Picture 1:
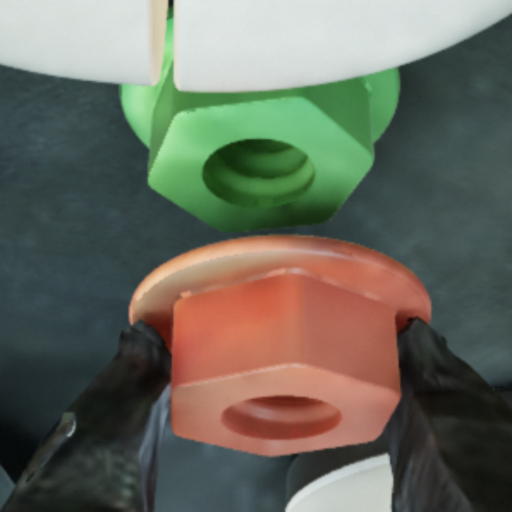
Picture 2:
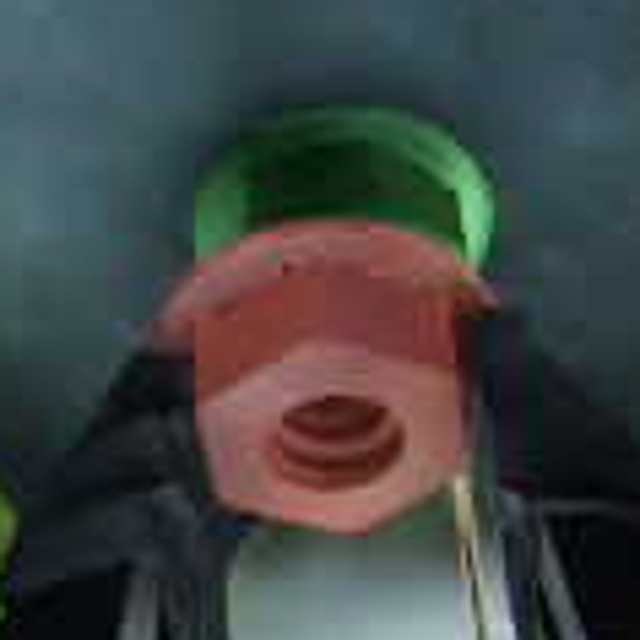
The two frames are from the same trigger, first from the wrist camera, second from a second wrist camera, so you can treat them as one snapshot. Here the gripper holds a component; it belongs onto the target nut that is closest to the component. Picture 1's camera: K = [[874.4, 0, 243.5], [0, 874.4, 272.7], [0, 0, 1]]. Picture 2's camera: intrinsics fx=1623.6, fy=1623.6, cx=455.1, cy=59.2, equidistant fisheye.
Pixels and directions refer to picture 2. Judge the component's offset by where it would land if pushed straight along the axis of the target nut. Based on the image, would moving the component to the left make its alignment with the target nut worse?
Yes
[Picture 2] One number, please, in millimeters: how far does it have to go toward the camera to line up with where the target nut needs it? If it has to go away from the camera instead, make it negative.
-7 mm
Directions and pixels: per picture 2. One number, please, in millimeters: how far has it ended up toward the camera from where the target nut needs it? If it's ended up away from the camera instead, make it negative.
+7 mm
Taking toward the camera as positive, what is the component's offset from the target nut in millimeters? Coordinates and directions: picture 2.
7 mm
